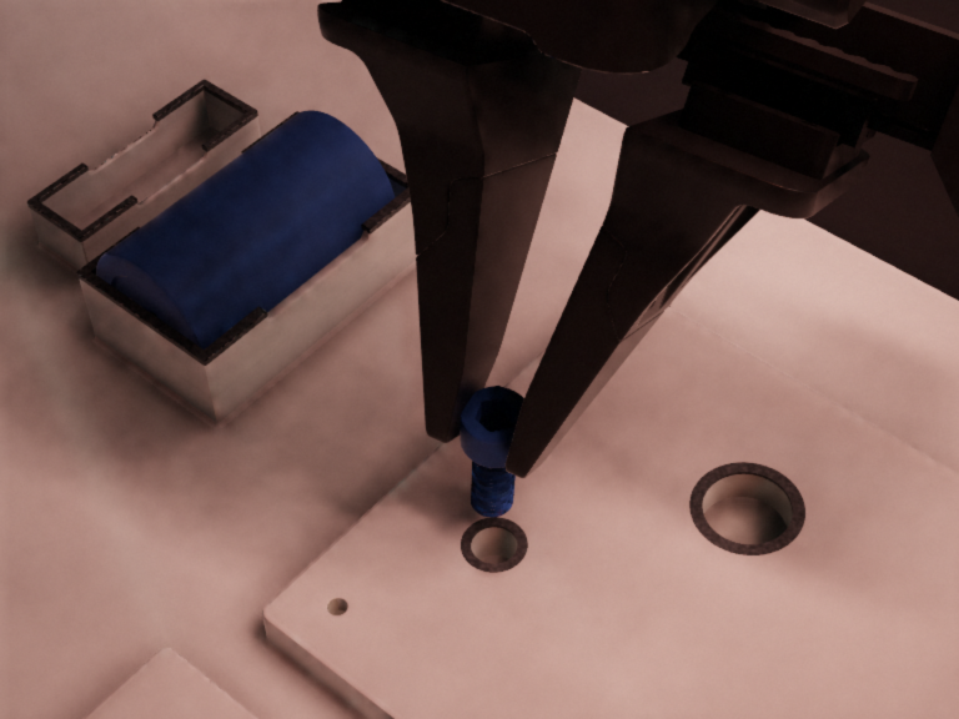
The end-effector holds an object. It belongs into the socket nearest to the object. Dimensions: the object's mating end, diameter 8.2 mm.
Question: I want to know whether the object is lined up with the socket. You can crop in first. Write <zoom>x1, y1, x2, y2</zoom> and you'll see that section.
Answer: <zoom>400, 360, 650, 610</zoom>
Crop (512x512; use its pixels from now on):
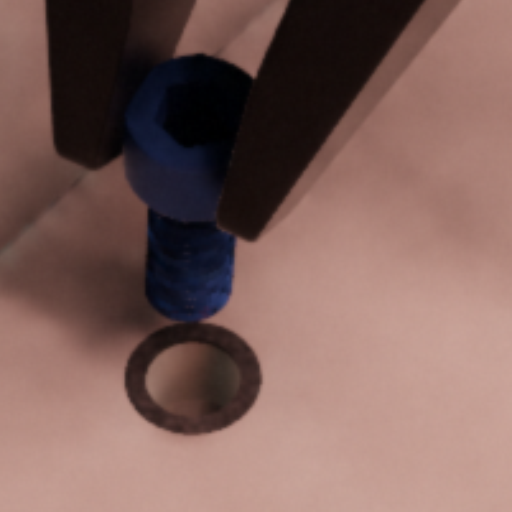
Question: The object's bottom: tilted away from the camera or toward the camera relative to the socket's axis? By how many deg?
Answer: away, 3°
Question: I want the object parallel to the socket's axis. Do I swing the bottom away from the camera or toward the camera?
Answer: toward
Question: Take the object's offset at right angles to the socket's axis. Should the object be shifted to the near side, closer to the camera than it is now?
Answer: Yes
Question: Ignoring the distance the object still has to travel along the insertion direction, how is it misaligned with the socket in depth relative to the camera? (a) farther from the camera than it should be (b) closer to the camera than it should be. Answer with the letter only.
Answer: a
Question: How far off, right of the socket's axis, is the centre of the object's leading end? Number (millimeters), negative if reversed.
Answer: -0.1
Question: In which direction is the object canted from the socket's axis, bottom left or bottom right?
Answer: left
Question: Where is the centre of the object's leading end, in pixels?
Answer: (188, 286)
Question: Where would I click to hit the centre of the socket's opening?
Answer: (192, 377)
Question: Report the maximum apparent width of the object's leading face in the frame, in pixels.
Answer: 88 px
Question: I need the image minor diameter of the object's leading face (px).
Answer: 73 px
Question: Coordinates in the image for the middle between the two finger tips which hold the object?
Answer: (187, 193)
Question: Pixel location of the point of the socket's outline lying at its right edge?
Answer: (240, 375)
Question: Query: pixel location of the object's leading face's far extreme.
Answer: (187, 249)
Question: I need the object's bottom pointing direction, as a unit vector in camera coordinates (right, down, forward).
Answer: [-0.02, 0.62, 0.79]
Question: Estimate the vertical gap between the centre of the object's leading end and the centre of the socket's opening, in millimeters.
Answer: 4.0 mm
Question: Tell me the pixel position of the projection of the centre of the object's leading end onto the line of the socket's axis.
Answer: (192, 352)
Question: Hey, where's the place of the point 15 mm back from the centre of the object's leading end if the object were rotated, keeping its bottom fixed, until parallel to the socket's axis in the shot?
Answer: (185, 187)
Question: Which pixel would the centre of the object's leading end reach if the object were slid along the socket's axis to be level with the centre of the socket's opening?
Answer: (189, 312)
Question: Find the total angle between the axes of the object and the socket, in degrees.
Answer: 4°
